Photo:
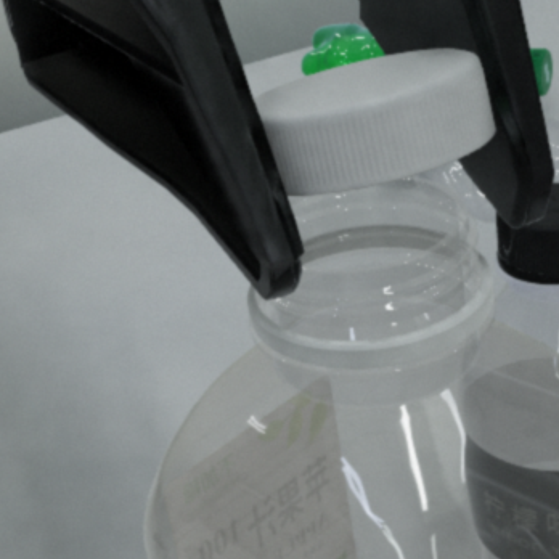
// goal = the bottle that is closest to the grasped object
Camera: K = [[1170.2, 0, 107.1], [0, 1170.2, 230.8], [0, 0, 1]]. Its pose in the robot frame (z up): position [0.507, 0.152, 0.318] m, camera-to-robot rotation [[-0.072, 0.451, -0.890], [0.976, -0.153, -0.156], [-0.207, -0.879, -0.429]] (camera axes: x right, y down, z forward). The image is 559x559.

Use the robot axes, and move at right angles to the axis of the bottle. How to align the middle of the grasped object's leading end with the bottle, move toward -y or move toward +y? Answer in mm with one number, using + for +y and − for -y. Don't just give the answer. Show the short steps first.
Move to the right ≈ -3.3 mm, along [0.07, 1.00, 0.00]
Move away from the viewer ≈ -1.2 mm, along [-1.00, 0.07, 0.00]
y: -3.3 × 1.0 + -1.2 × 0.07 = -3.4 mm
Answer: -3.4
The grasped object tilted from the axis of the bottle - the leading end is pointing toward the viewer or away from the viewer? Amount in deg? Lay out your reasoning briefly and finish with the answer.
Leading end at [370, 155]
10 mm back along its center line: [357, 95]
If it were straight, that would be at [363, 97]
The difference has a component of 4.2 px away from the viewer
At about 2.28 px/mm, that's 4.2 / 2.28 = 1.8 mm
Its rear end leans asin(1.8 / 10) = 10° that way, so its leading end points toward the viewer
Answer: toward, 10 degrees
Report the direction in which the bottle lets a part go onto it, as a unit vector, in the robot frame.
[0.00, 0.00, -1.00]
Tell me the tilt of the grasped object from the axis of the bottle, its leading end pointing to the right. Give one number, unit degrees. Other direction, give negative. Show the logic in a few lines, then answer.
Leading end at [370, 155]
10 mm back along its center line: [357, 95]
If it were straight, that would be at [363, 97]
The difference has a component of 6.2 px to the left
At about 6.45 px/mm, that's 6.2 / 6.45 = 1.0 mm
Its rear end leans asin(1.0 / 10) = 6° that way, so its leading end points to the right
Answer: 6
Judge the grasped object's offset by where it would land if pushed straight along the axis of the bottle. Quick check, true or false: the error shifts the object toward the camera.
False
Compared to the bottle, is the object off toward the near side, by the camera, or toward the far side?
Toward the far side, 1.2 mm.
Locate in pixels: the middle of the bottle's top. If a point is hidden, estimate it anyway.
[358, 219]
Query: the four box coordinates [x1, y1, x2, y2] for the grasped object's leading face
[252, 118, 495, 196]
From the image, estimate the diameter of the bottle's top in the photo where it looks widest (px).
216 px
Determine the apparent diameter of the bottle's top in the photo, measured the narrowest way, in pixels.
96 px
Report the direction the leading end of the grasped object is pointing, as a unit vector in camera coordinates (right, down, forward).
[0.27, 0.93, 0.24]
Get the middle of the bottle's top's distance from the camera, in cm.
19.8 cm
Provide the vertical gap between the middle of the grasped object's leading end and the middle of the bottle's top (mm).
10.7 mm
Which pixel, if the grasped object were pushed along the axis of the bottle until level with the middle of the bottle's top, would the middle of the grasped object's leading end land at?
[377, 213]
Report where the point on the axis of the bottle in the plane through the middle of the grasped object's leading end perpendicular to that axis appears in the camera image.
[350, 161]
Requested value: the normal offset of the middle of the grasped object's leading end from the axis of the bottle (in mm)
3.5 mm
